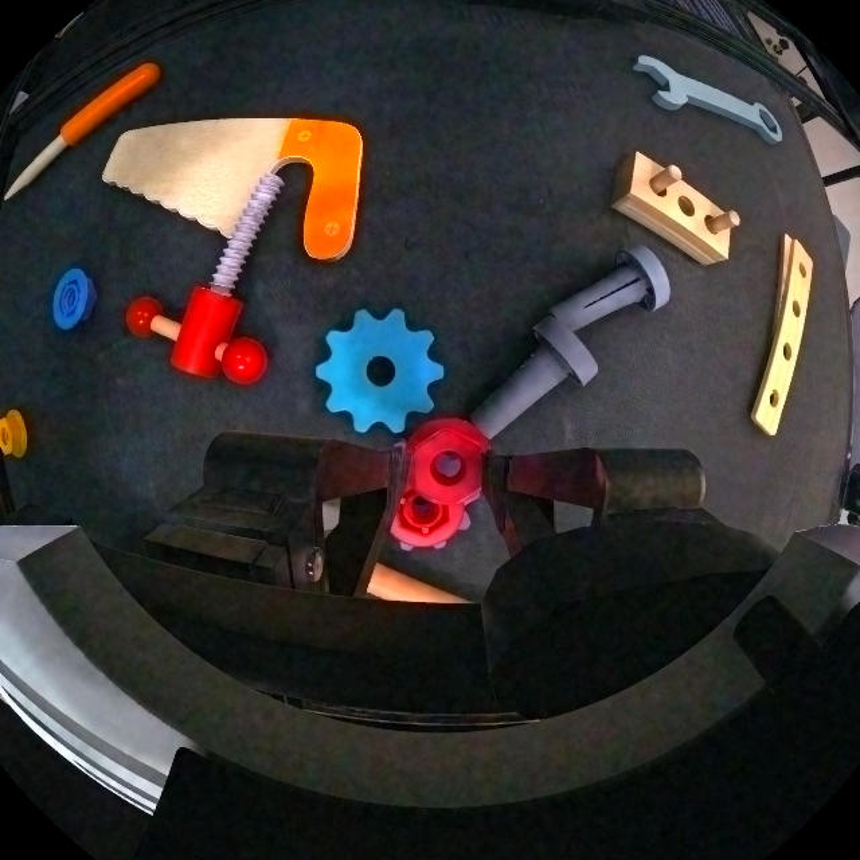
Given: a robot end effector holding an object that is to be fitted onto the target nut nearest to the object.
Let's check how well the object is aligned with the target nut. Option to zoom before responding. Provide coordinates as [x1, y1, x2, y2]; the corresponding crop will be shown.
[280, 280, 620, 620]
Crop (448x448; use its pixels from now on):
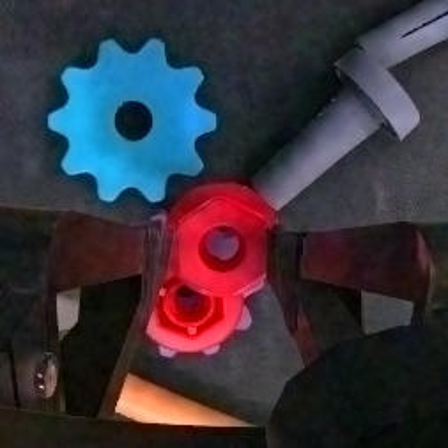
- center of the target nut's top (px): (189, 304)
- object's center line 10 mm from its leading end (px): (222, 247)
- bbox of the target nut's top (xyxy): [134, 251, 244, 353]
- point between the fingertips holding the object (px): (219, 241)
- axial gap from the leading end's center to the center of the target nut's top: 5 mm
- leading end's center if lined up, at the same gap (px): (190, 309)
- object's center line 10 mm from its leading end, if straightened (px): (225, 249)
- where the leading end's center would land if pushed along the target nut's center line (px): (219, 236)

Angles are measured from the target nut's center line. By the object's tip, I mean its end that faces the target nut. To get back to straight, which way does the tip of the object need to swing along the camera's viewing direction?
Toward the camera

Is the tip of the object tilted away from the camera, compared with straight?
Yes

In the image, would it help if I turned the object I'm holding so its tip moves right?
No

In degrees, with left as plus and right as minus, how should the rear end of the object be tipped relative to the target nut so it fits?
-5.0°

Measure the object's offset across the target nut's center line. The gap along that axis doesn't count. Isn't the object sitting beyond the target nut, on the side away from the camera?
No
